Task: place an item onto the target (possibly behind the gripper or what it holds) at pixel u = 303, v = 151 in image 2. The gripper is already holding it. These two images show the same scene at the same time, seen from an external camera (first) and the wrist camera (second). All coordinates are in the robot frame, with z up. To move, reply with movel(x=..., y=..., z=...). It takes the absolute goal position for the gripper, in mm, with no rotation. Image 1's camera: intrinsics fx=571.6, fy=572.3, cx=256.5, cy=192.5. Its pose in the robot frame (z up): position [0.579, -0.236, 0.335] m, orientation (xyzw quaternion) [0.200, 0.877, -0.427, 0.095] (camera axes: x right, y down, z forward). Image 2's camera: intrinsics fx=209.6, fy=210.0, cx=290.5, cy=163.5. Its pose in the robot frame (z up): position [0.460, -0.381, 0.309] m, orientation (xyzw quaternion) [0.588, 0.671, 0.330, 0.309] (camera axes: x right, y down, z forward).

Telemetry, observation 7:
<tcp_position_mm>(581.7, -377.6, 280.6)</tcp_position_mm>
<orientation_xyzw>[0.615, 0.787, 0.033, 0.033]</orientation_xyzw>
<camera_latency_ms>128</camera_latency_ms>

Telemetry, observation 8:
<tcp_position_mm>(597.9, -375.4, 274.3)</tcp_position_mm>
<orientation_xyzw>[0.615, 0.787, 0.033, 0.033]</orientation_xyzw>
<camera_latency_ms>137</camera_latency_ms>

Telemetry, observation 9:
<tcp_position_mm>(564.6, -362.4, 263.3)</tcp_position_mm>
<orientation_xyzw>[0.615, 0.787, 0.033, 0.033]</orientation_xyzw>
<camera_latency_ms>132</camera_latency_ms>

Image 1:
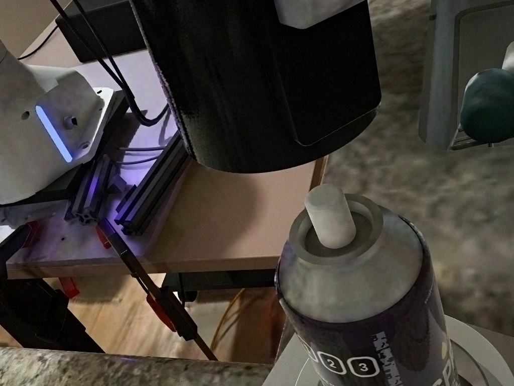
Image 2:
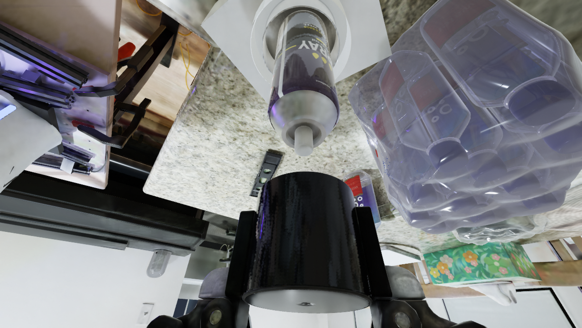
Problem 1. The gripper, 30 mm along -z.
movel(x=564.6, y=-362.4, z=233.3)

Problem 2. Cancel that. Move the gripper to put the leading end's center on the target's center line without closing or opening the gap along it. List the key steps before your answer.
Now at (564.6, -362.4, 263.3)
Move by (-3.1, -0.8, 0.0)
x: 564.6 - 3.1 = 561.5
y: -362.4 - 0.8 = -363.2
z: 263.3 + 0.0 = 263.3
Answer: movel(x=561.5, y=-363.2, z=263.3)
